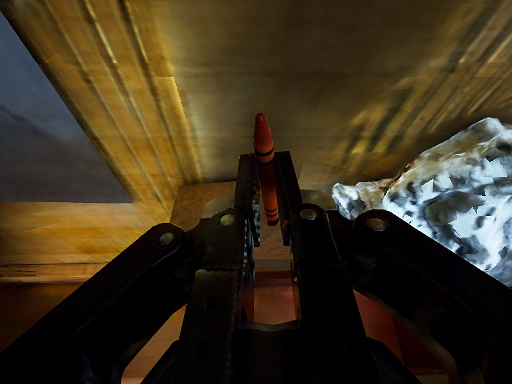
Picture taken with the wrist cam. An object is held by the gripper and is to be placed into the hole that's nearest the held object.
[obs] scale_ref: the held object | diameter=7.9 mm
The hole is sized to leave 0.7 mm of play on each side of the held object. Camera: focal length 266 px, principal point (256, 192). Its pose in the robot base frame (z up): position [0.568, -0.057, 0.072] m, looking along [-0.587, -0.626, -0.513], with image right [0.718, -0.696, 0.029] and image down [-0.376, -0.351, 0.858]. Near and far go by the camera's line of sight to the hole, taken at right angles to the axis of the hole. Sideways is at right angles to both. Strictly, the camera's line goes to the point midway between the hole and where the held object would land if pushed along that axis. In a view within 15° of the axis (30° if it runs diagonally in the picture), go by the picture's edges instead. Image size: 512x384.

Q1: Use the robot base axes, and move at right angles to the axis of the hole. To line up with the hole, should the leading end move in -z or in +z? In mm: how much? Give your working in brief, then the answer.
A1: Move right ≈ -1.1 mm, along [0.81, -0.43, -0.40]
Move away from the camera ≈ 5.3 mm, along [-0.35, 0.19, -0.92]
z: -1.1 × -0.4 + 5.3 × -0.92 = -4.4 mm
Answer: -z, 4.4 mm

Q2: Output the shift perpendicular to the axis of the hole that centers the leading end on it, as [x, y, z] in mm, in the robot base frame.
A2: [-2.7, 1.4, -4.5]

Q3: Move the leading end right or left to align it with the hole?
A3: Left

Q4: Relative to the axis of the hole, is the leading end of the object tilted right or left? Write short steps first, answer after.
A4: Leading end at (271, 216)
50 mm back along its center line: (266, 171)
If it were straight, that would be at (247, 173)
The difference has a component of 17.1 px right
At about 2.12 px/mm, that's 17.1 / 2.12 = 8.1 mm
Its rear end leans asin(8.1 / 50) = 9° that way, so its leading end points left
Answer: Left

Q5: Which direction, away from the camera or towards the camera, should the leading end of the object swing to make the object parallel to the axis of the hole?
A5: Towards

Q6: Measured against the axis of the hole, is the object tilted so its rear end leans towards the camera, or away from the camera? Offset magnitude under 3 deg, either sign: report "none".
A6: Towards

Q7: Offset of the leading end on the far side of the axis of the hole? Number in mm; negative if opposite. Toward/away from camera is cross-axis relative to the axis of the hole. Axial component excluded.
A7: -5.3

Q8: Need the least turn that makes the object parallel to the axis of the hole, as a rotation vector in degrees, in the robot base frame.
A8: [-1, 0, 10]

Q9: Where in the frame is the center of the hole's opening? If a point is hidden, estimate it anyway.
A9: (272, 220)

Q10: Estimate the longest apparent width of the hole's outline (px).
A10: 14 px

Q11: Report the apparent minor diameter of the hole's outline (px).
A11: 12 px

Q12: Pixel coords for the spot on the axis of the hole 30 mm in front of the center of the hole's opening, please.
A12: (260, 200)

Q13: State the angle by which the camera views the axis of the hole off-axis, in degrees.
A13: 27 deg

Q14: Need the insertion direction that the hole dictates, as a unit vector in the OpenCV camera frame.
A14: [0.28, 0.49, 0.83]

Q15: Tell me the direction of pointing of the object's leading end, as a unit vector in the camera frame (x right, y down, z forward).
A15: [0.10, 0.50, 0.86]

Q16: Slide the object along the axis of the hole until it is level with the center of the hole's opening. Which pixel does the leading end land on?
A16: (277, 225)
